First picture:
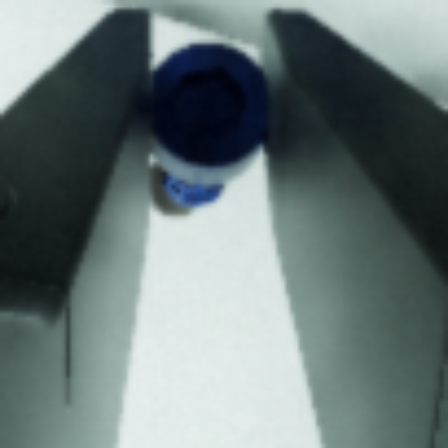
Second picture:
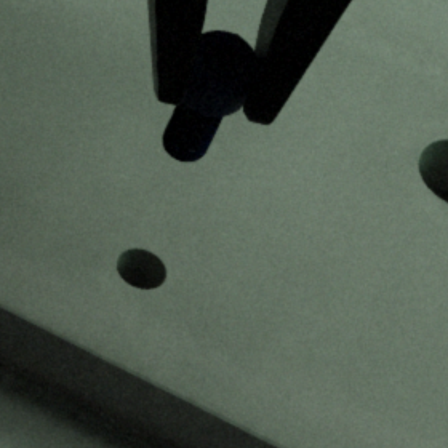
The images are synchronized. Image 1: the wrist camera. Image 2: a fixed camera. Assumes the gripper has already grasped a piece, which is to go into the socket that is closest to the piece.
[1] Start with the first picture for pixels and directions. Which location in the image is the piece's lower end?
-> (194, 172)

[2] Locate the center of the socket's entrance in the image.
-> (176, 184)

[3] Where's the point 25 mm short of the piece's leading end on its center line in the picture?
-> (207, 110)

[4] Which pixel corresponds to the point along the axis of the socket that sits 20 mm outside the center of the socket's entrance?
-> (175, 185)

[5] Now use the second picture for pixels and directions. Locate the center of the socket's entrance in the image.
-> (141, 268)

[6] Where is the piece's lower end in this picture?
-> (184, 143)

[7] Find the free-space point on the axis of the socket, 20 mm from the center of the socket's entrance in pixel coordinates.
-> (173, 196)

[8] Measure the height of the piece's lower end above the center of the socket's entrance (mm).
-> 34.9 mm

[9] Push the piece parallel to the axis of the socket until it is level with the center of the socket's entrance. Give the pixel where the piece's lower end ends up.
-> (128, 271)

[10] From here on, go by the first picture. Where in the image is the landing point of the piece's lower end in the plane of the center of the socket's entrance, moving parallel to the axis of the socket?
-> (191, 173)

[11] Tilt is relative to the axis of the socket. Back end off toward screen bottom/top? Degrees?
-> Toward screen top, 13°

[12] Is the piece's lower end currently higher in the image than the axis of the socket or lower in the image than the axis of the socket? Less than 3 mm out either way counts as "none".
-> none

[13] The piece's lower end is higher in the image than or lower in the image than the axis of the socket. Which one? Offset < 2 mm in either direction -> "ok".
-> ok

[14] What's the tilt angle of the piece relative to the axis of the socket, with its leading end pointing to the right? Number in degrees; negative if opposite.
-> -2
